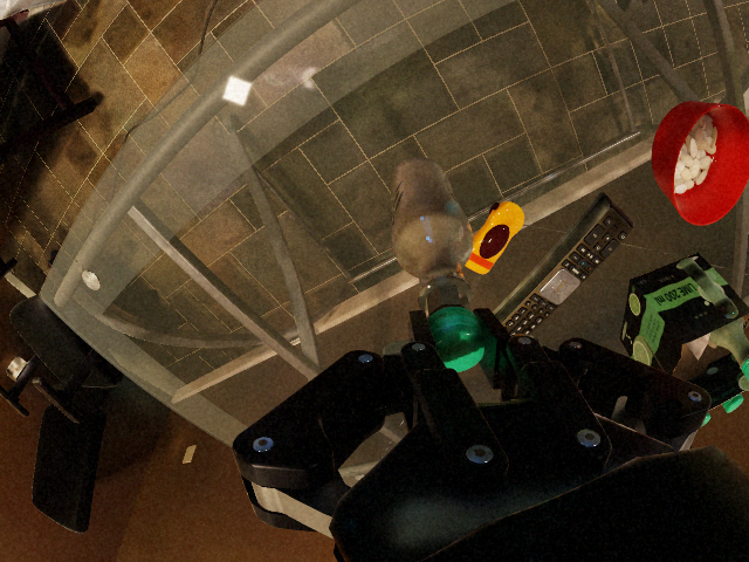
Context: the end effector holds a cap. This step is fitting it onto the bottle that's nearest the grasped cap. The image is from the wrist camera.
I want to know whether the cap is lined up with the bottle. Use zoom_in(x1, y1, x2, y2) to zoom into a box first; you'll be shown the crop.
zoom_in(400, 270, 520, 390)
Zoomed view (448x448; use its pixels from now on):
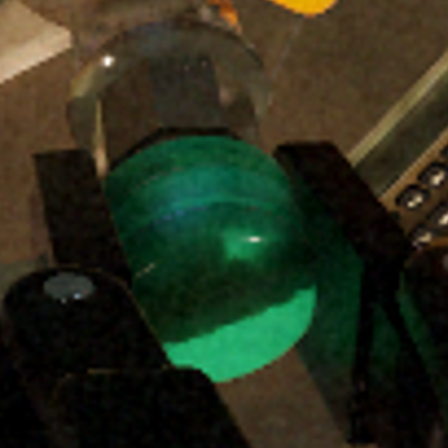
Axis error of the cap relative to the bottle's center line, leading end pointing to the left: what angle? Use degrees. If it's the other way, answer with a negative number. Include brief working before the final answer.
Leading end at (189, 214)
10 mm back along its center line: (201, 274)
If it were straight, that would be at (200, 275)
The difference has a component of 2.1 px to the right
At about 8.66 px/mm, that's 2.1 / 8.66 = 0.2 mm
Its rear end leans asin(0.2 / 10) = 1° that way, so its leading end points to the left
So: 1
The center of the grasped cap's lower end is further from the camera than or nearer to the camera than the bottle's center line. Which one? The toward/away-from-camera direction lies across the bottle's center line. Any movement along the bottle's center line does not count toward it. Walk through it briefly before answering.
Leading end at (189, 214), bottle at (185, 189)
Gap along the axis ≈ 1.3 mm
Pushed straight on, it lands at (187, 207)
Its miss has a component of 18.4 px further from the camera
Scale that way ≈ 5.86 px/mm
Offset = 18.4 / 5.86 = 3.1 mm
So: Further
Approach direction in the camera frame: [0.03, -0.61, 0.80]
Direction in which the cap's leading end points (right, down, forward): [0.01, -0.59, 0.81]
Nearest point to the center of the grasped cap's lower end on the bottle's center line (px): (186, 196)
